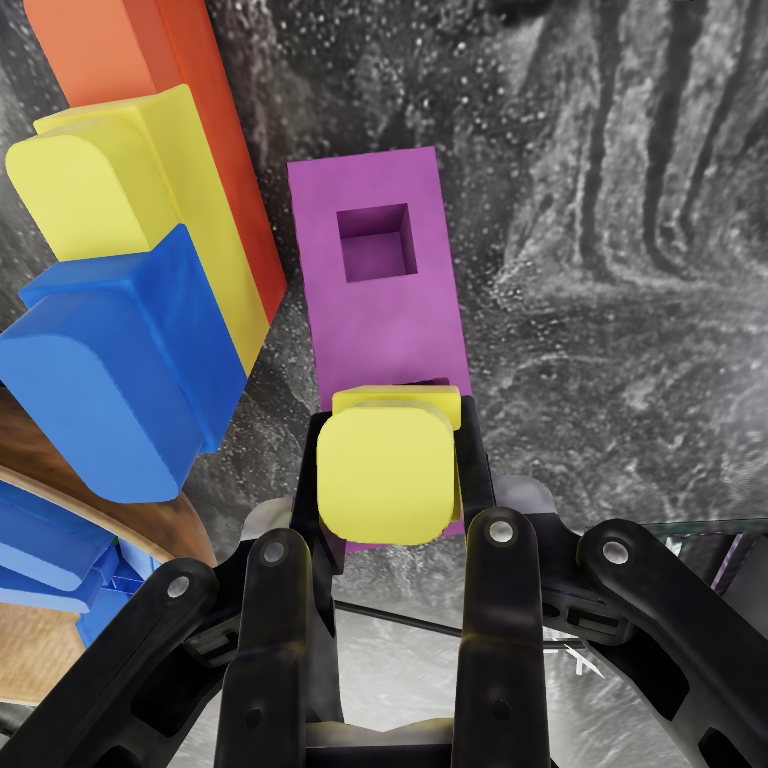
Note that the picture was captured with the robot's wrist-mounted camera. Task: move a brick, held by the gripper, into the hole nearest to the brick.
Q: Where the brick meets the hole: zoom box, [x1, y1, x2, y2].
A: [320, 320, 540, 540]
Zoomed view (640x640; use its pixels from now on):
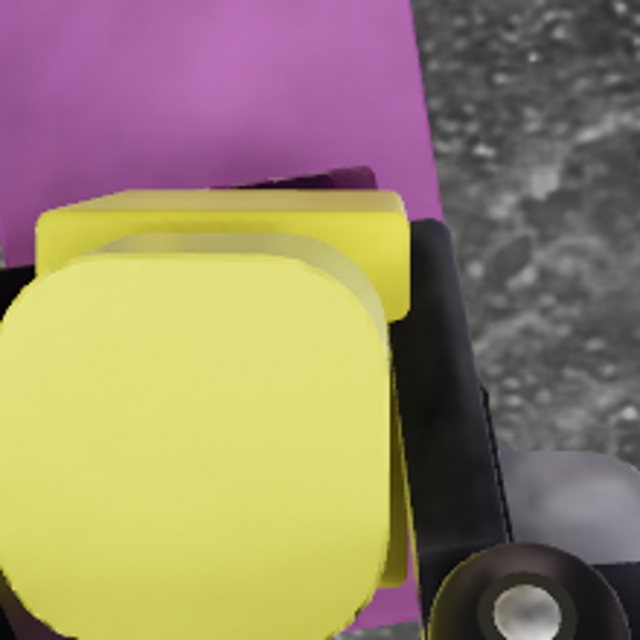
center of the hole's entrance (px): [249, 333]
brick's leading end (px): [257, 333]
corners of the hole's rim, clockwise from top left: [79, 206], [373, 163], [418, 458], [123, 506]
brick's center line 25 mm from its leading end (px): [234, 372]
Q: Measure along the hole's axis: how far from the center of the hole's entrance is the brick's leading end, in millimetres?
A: Unclear when looking along the axis: about 2 to 19 mm. A look from the side would help.
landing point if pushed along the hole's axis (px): [250, 328]
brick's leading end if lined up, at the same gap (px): [257, 338]
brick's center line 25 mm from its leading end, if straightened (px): [288, 353]
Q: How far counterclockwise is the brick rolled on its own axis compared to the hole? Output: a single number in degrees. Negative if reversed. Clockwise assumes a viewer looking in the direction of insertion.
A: -8
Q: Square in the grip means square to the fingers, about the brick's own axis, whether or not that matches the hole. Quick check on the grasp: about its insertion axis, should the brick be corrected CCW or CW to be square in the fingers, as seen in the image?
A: CCW
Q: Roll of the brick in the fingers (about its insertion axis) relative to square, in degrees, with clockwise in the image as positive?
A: 7°
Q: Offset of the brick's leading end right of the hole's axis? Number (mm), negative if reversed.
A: 0.1
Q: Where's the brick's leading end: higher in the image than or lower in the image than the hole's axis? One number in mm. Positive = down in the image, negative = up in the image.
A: -0.6
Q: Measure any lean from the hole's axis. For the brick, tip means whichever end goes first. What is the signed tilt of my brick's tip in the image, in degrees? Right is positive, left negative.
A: 12°
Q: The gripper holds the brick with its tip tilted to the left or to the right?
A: The tip is tilted to the right.
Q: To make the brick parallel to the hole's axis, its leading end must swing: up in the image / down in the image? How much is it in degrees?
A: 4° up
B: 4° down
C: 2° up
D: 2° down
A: B
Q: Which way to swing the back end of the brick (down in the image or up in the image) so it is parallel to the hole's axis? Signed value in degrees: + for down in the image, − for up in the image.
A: -4
